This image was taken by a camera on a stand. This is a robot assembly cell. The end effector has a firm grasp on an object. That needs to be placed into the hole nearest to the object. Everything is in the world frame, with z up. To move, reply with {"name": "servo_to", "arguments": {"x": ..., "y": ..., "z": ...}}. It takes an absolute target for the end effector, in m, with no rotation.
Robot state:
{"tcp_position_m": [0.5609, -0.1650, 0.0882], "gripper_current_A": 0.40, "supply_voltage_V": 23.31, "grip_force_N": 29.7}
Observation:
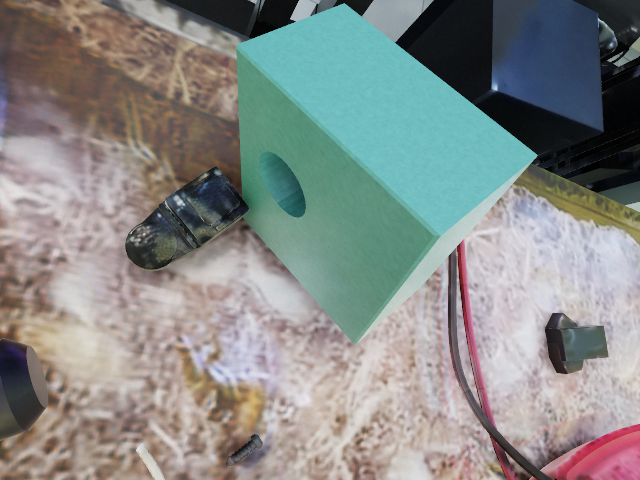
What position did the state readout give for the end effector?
[0.5609, -0.1650, 0.0882]
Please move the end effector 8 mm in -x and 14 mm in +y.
{"name": "servo_to", "arguments": {"x": 0.5529, "y": -0.1510, "z": 0.0882}}
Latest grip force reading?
29.7 N
